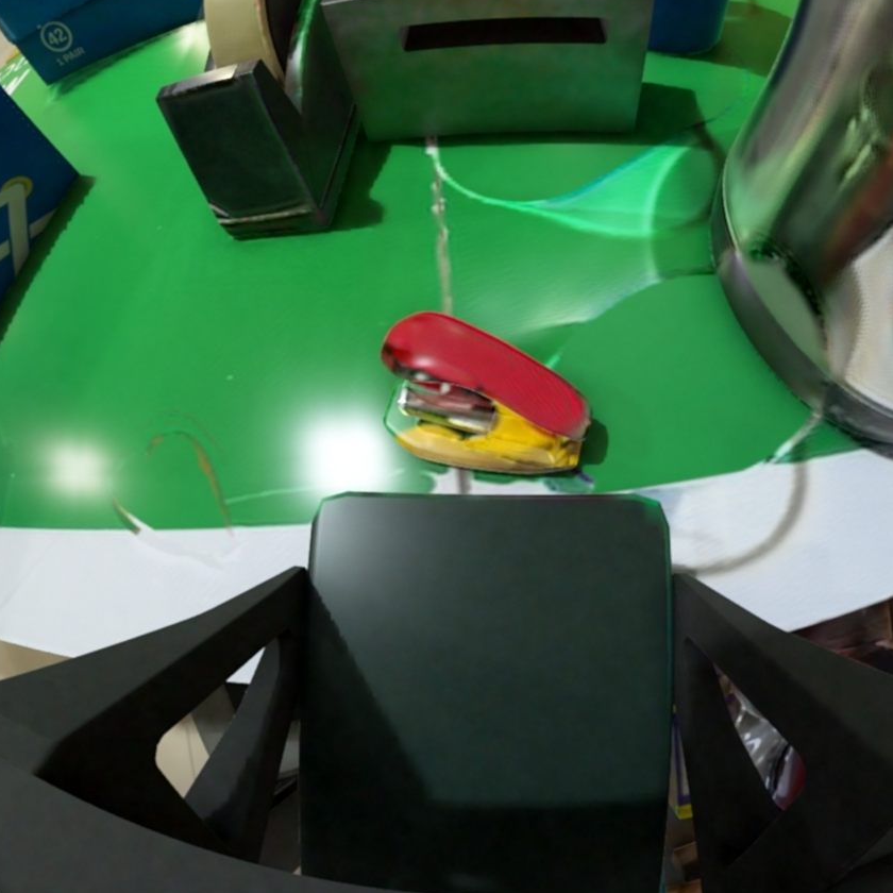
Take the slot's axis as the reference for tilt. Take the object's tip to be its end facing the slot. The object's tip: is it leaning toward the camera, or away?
away

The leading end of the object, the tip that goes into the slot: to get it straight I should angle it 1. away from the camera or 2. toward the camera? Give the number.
2

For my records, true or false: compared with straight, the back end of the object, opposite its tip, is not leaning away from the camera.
True

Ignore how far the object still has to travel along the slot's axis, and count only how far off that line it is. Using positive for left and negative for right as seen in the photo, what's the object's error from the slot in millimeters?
+3 mm

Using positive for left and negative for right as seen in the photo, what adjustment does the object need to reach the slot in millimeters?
-3 mm

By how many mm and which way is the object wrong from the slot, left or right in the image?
3 mm left
